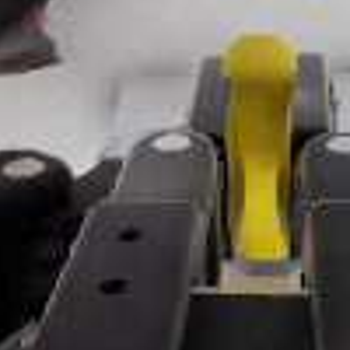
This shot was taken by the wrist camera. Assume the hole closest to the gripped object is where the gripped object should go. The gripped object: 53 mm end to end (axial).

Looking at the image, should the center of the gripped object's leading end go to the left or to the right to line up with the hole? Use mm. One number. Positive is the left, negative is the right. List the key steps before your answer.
Leading end at x=266, y=238, hole at x=267, y=249
Gap along the axis ≈ 1.1 mm
Pushed straight in, it lands at x=266, y=242
Its miss has a component of 0.4 px to the left
Scale that way ≈ 4.69 px/mm
Offset = 0.4 / 4.69 = 0.1 mm
So: -0.1
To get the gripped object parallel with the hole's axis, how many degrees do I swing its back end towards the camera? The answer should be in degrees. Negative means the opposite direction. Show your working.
If it were straight, the gripped object would be seen about 45° from end-on
It's seen about 36° from end-on
Its back end leans 45 - 36 = 9° nearer to the camera, so its leading end points further from the camera
So: -9
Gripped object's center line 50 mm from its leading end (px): x=261, y=65
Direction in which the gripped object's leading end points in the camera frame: [0.01, 0.66, 0.75]
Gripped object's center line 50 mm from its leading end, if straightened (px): x=259, y=38
